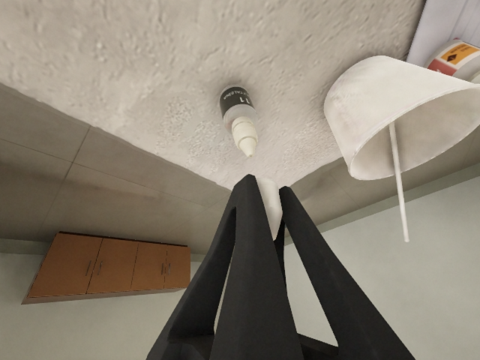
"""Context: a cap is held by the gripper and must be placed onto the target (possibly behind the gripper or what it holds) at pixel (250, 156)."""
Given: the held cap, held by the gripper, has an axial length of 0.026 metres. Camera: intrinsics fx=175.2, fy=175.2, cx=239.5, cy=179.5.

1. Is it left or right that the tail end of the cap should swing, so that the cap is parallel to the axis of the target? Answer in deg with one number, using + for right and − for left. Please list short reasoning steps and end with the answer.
Leading end at (258, 188)
10 mm back along its center line: (260, 206)
If it were straight, that would be at (263, 206)
The difference has a component of 2.3 px left
At about 2.13 px/mm, that's 2.3 / 2.13 = 1.1 mm
Its tail end leans asin(1.1 / 10) = 6° that way, so its leading end points right
Final answer: 6

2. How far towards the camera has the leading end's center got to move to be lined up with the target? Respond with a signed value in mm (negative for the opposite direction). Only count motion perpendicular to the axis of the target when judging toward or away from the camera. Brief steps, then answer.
Leading end at (258, 188), target at (250, 156)
Gap along the axis ≈ 17.6 mm
Pushed straight on, it lands at (251, 162)
Its miss has a component of 6.4 px away from the camera
Scale that way ≈ 1.2 px/mm
Offset = 6.4 / 1.2 = 5.3 mm
Final answer: 5.3
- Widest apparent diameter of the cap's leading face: 39 px
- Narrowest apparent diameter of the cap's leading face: 20 px
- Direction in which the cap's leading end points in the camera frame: [-0.05, -0.82, 0.56]
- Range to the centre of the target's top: 9.5 cm
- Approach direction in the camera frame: [-0.15, -0.80, 0.58]
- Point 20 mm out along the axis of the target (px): (259, 186)
